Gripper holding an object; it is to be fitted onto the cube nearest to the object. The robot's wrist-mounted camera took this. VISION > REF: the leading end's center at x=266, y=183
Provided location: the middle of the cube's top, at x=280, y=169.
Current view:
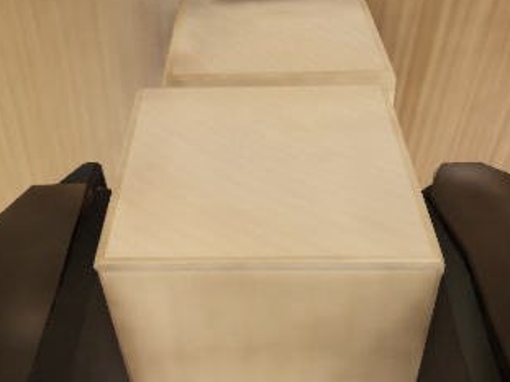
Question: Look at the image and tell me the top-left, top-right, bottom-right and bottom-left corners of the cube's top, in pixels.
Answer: x=158, y=80, x=402, y=72, x=378, y=242, x=183, y=247
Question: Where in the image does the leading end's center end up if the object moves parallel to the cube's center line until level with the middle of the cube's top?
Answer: x=265, y=159
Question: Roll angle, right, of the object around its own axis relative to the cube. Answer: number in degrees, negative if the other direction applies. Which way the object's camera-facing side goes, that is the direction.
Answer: 0
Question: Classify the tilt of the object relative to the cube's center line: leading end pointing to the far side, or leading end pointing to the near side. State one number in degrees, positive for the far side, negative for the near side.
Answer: -1
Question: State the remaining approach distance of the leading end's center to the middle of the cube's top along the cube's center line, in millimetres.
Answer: 6 mm
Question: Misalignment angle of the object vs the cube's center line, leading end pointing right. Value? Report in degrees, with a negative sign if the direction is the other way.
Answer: 1
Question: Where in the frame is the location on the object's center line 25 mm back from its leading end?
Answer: x=269, y=325
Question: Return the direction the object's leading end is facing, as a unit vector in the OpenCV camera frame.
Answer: [0.01, -0.67, 0.74]
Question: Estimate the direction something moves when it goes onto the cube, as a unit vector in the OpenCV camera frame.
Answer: [-0.01, -0.66, 0.75]
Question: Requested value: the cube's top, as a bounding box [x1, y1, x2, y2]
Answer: [158, 72, 402, 247]
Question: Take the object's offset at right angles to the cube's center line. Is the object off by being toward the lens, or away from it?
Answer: Toward the lens, 2 mm.
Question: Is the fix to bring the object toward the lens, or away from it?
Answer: Away from the lens, 2 mm.
